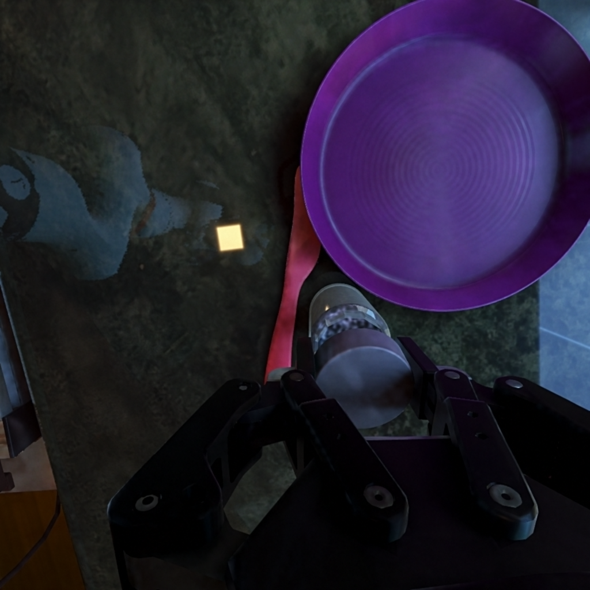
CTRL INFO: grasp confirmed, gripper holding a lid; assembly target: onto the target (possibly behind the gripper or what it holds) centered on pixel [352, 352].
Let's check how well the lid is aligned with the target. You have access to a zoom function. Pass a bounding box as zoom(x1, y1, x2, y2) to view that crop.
zoom(250, 280, 410, 440)
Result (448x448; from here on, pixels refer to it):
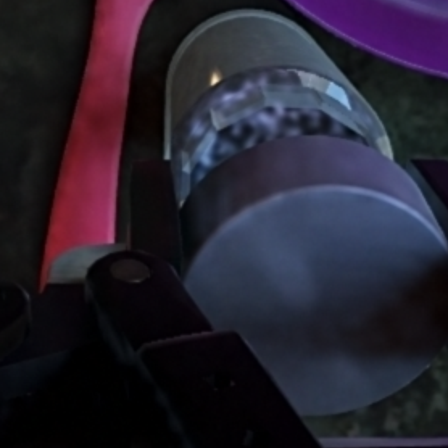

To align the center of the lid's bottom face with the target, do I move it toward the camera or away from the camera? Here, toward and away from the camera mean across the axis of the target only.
Toward

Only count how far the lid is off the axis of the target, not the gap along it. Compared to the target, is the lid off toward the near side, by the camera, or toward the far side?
Toward the far side, 5.3 mm.

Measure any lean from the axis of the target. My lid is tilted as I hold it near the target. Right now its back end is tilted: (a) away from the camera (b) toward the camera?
a

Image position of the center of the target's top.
[286, 203]

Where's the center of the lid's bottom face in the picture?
[299, 249]

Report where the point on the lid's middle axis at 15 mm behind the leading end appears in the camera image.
[317, 310]

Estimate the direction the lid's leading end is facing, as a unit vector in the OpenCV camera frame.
[-0.01, -0.40, 0.92]

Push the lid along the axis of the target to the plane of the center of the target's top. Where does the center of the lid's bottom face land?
[293, 231]

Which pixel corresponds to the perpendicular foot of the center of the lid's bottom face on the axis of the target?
[292, 219]

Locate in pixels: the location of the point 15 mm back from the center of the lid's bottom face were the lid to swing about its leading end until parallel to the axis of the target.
[313, 288]
